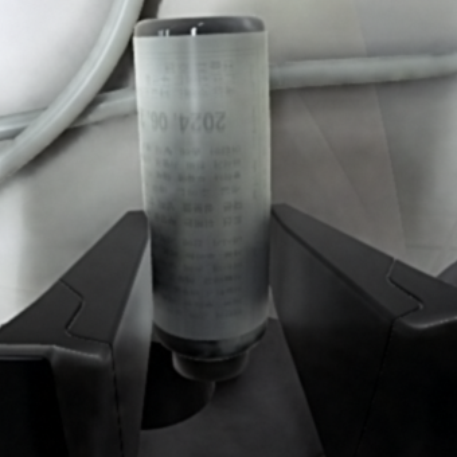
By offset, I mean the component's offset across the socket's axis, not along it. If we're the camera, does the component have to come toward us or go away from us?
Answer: toward us

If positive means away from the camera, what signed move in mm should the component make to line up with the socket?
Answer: -5 mm

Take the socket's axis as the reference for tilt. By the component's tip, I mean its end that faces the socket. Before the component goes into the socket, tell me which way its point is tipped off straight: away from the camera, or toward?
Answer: Toward

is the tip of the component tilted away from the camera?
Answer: no

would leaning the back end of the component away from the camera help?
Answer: no

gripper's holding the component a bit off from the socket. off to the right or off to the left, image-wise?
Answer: to the right

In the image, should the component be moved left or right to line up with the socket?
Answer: Left

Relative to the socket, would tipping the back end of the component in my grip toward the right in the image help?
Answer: Yes

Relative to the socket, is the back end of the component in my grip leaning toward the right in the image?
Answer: No

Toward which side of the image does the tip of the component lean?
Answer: Right
